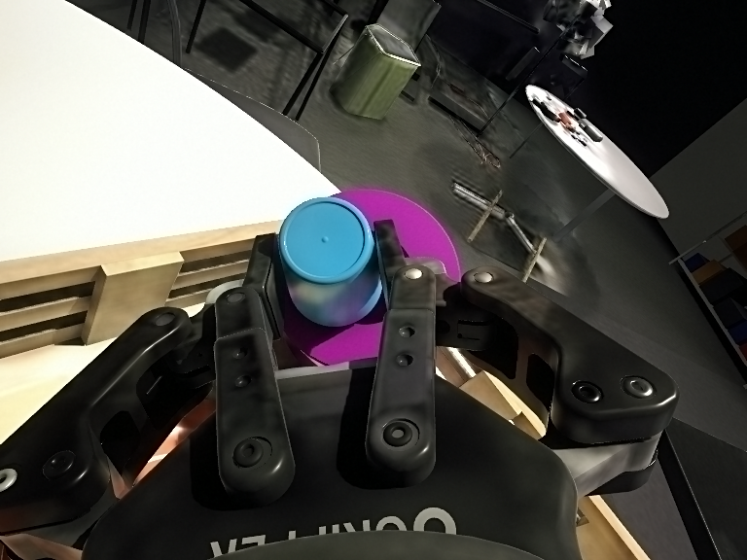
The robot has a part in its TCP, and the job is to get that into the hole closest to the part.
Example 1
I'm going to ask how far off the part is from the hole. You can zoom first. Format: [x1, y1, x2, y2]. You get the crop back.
[220, 110, 480, 370]
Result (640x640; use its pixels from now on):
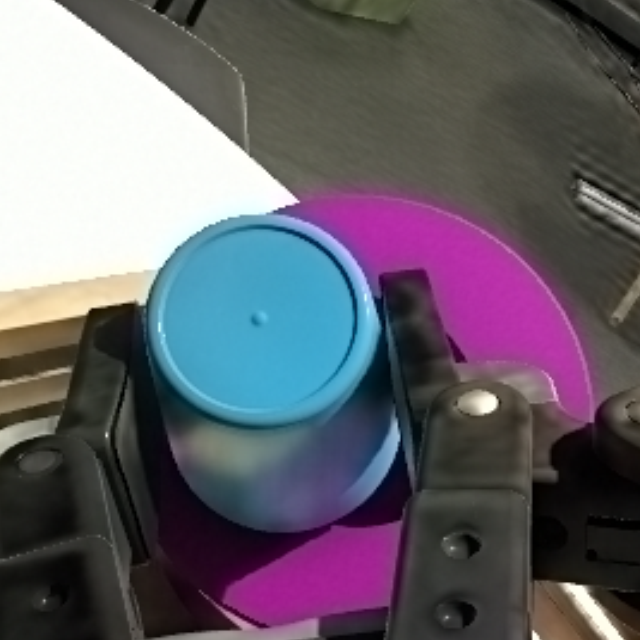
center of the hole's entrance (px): (358, 408)
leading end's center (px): (285, 418)
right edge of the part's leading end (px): (400, 406)
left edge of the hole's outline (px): (237, 419)
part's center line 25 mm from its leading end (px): (274, 378)
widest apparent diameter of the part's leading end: 233 px
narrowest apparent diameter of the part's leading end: 223 px
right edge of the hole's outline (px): (478, 396)
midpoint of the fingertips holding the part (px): (268, 338)
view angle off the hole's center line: 16.1°
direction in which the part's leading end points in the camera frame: [-0.01, 0.25, 0.97]
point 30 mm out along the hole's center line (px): (359, 354)
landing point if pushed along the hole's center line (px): (286, 422)
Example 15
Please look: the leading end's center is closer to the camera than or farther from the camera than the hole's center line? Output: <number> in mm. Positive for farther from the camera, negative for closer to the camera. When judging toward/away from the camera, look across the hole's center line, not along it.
-1.4
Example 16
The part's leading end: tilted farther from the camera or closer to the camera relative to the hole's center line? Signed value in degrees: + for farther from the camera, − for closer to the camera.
1.2
